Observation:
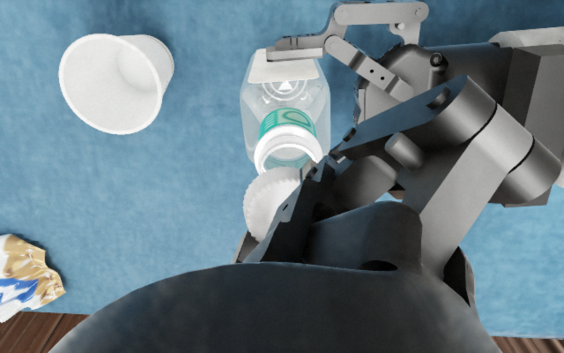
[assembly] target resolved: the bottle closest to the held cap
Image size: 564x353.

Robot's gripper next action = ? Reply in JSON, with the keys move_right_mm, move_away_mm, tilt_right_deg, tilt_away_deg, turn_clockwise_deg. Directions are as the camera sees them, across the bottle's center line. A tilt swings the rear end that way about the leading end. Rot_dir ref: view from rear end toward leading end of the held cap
{"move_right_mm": 3.8, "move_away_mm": -4.8, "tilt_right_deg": -11, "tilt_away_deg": 3, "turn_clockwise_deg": 0}
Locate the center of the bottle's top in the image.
(288, 171)
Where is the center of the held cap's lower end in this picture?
(281, 201)
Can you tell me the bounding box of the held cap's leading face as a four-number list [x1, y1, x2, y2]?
[242, 165, 319, 235]
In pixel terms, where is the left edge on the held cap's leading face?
(242, 206)
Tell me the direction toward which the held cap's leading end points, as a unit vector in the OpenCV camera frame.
[-0.19, -0.41, 0.89]
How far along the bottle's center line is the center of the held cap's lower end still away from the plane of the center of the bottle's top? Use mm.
22 mm
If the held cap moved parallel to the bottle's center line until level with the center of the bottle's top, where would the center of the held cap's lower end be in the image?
(281, 179)
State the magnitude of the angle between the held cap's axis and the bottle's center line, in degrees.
11°
